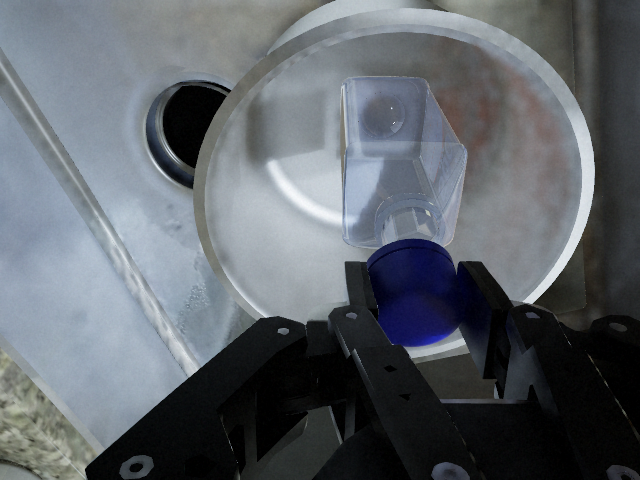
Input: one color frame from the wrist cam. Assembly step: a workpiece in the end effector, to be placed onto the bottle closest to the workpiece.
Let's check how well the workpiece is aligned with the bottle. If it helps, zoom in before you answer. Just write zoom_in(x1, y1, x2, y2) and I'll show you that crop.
zoom_in(270, 100, 530, 360)
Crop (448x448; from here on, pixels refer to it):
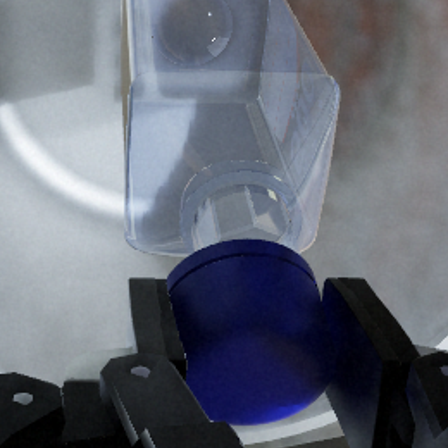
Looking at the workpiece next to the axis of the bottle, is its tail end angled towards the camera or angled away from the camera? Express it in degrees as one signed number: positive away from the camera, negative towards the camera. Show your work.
If it were straight, the workpiece would be seen about 37° from end-on
It's seen about 46° from end-on
Its tail end leans 46 - 37 = 9° away from the camera, so its leading end points towards the camera
Final answer: 9
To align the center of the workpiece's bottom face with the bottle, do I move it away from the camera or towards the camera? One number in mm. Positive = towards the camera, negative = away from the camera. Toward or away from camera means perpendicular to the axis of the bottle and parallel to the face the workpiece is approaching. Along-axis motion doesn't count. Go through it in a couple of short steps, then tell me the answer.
Leading end at (237, 297), bottle at (251, 268)
Gap along the axis ≈ 32.1 mm
Pushed straight on, it lands at (220, 215)
Its miss has a component of 58.1 px towards the camera
Scale that way ≈ 3.48 px/mm
Offset = 58.1 / 3.48 = 16.7 mm
Final answer: -16.7
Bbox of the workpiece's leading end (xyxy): [159, 239, 315, 349]
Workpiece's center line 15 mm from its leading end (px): (248, 353)
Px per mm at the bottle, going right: 4.2
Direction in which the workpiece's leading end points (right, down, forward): [-0.01, -0.66, 0.76]
